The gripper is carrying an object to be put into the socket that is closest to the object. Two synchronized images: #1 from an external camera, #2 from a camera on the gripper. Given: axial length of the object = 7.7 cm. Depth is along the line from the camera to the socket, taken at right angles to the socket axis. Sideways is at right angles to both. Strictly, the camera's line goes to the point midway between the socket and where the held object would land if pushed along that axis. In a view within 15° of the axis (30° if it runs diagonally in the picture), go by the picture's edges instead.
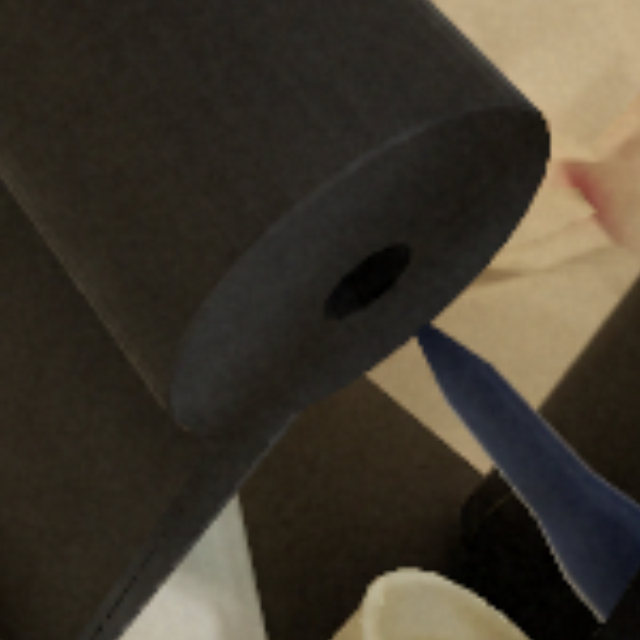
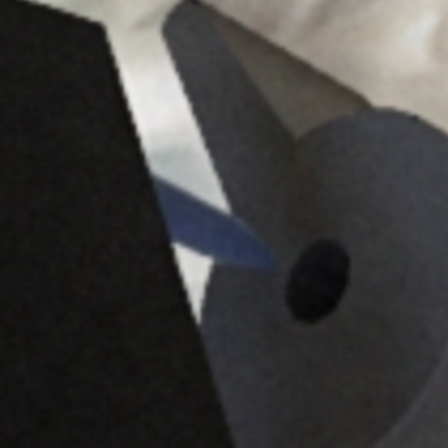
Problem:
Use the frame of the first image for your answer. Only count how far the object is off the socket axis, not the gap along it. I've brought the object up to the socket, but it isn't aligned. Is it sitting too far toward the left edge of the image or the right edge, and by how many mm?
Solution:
The right edge, 1.2 mm
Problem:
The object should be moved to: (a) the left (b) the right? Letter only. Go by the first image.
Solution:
a
